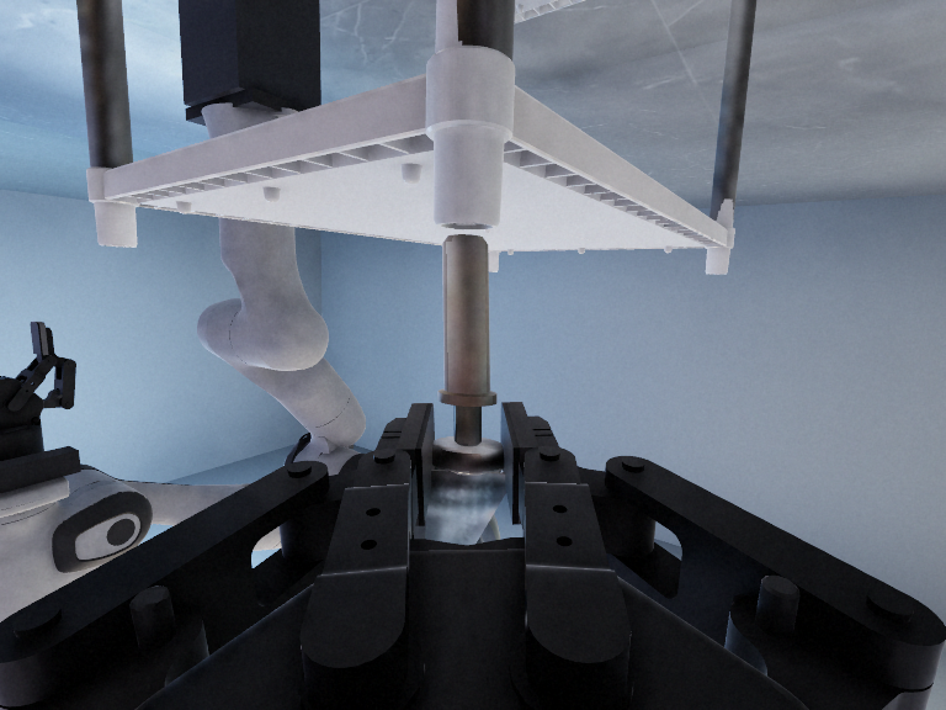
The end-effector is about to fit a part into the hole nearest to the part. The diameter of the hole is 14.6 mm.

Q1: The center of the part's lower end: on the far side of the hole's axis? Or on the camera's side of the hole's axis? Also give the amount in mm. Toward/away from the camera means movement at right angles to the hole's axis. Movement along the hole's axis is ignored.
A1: Can't tell exactly from this view: somewhere between 6.0 mm to the camera's side and 7.0 mm to the far side. A closer look or another angle would help.
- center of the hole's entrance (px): [466, 226]
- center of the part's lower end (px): [465, 235]
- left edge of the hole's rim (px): [441, 225]
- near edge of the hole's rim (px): [466, 223]
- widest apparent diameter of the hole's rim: 49 px
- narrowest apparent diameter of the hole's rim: 6 px
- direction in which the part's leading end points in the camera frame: [0.02, -0.99, -0.15]
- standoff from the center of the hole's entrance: 3.1 mm
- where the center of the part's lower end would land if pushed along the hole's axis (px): [465, 225]
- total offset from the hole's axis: 3.2 mm
